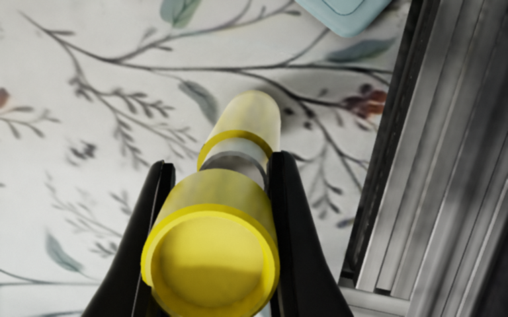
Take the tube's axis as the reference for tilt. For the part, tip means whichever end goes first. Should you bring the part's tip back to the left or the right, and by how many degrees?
The right, 3.3°

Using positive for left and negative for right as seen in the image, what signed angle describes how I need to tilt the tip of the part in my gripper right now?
-3.3°

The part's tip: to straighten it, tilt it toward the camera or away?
Toward, by 2.0°.

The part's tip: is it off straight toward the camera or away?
Away, by 2.0°.
